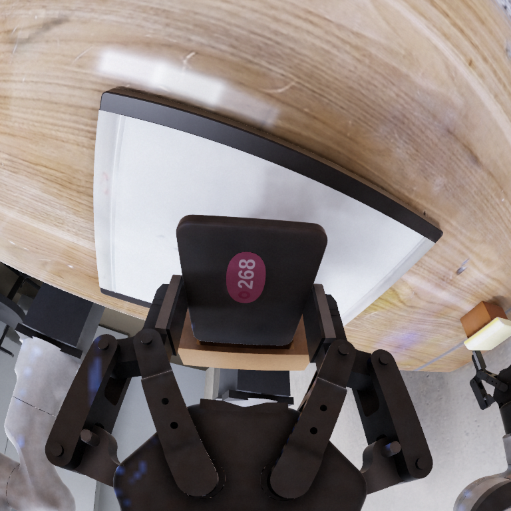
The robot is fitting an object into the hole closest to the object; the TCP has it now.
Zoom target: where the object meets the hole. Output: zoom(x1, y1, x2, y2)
zoom(150, 200, 330, 380)
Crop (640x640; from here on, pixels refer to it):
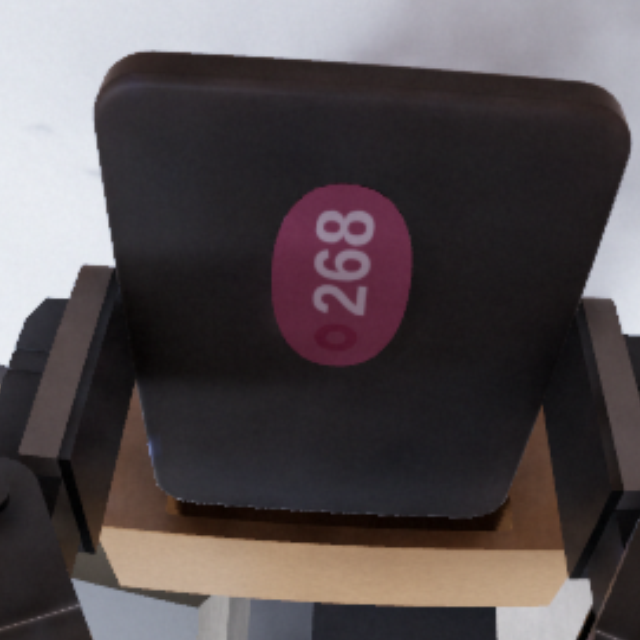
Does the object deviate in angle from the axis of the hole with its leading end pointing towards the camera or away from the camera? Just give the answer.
towards
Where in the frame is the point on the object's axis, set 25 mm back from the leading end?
(336, 429)
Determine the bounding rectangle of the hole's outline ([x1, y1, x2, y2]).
[165, 476, 513, 531]
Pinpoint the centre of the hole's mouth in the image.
(340, 507)
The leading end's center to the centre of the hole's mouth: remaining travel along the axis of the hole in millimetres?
2.0 mm
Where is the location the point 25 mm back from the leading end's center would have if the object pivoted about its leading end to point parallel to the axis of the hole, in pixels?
(335, 435)
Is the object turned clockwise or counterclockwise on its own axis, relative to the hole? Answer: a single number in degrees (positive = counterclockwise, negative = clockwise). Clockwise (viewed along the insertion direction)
0
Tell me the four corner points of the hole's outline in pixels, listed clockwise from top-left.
(170, 476), (510, 494), (513, 531), (165, 514)
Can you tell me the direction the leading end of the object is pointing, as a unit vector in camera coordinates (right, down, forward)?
[-0.08, 0.74, 0.67]
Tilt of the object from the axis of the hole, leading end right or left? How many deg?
0°
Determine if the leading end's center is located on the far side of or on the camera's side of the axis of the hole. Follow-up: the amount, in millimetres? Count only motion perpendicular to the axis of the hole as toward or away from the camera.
0.5 mm to the far side
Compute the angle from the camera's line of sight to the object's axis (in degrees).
29
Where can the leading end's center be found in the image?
(330, 500)
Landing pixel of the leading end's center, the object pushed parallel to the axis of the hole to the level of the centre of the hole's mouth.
(330, 504)
